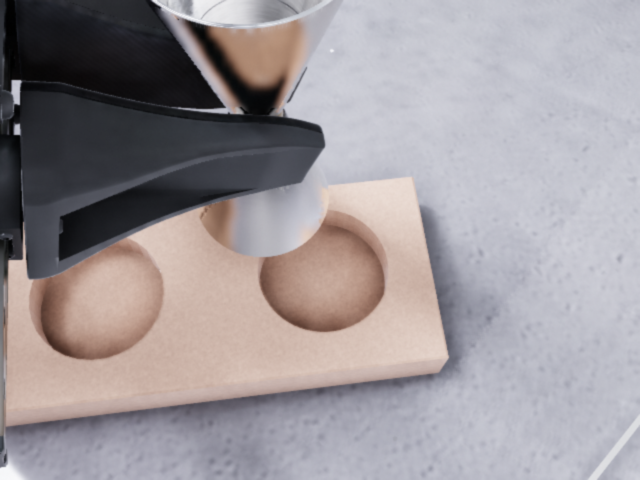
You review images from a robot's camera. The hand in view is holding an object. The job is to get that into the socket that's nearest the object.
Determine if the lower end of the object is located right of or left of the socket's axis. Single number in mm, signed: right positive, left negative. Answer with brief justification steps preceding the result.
Bottom at [262, 195], socket at [323, 268]
Gap along the axis ≈ 33.4 mm
Pushed straight in, it lands at [266, 237]
Its miss has a component of 55.8 px left
Scale that way ≈ 2.87 px/mm
Offset = 55.8 / 2.87 = 19.4 mm
Final answer: -19.4

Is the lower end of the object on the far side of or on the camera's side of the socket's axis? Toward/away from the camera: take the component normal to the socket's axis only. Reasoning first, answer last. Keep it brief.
Bottom at [262, 195], socket at [323, 268]
Gap along the axis ≈ 33.4 mm
Pushed straight in, it lands at [266, 237]
Its miss has a component of 32.3 px away from the camera
Scale that way ≈ 2.66 px/mm
Offset = 32.3 / 2.66 = 12.1 mm
Final answer: far side

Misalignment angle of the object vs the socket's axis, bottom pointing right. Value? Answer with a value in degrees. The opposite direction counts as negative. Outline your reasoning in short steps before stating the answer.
Bottom at [262, 195]
50 mm back along its center line: [256, 109]
If it were straight, that would be at [254, 109]
The difference has a component of 2.3 px right
At about 3.93 px/mm, that's 2.3 / 3.93 = 0.6 mm
Its rear end leans asin(0.6 / 50) = 1° that way, so its bottom points left
Final answer: -1

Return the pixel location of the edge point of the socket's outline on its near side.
[325, 332]

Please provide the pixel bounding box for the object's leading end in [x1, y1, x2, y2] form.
[196, 138, 328, 257]

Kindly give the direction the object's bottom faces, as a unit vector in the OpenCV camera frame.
[-0.03, 0.39, 0.92]

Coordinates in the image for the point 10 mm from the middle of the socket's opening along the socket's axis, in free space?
[323, 258]

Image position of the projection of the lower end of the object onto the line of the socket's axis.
[326, 230]
